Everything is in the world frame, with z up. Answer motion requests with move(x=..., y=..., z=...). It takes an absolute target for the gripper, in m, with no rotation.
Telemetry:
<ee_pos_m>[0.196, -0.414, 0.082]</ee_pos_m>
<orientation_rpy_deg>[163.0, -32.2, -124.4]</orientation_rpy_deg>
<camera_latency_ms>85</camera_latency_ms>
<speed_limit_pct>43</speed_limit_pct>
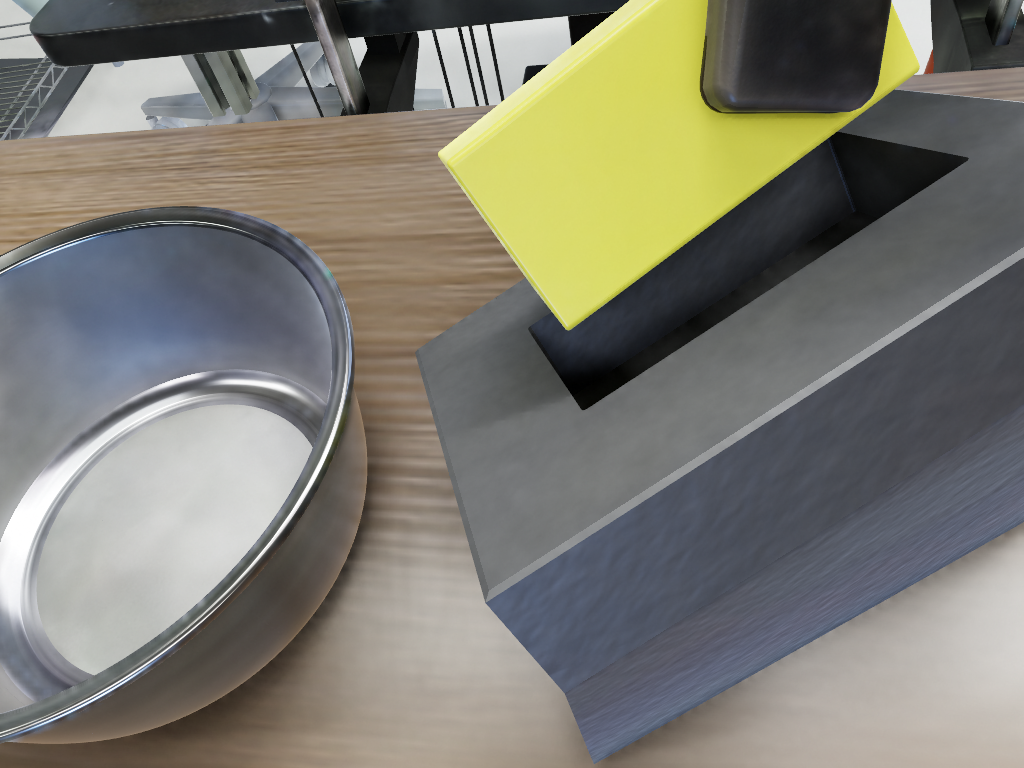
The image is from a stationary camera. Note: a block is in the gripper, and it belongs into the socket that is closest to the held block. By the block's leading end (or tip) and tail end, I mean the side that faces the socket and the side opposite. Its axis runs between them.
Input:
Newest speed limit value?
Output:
43%
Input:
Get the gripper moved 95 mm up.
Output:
move(x=0.196, y=-0.414, z=0.177)
